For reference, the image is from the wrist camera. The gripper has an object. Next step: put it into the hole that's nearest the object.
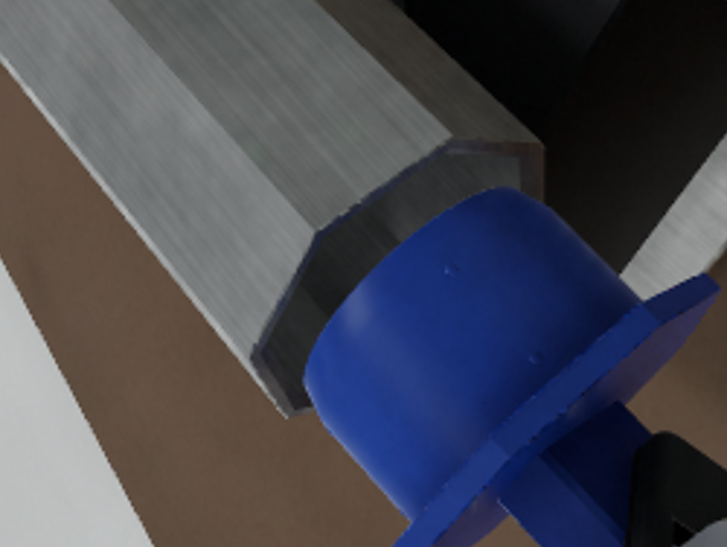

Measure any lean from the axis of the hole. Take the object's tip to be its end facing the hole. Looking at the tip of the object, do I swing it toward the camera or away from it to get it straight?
Away
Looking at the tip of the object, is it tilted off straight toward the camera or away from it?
Toward
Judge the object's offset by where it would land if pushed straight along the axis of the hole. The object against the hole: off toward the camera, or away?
toward the camera
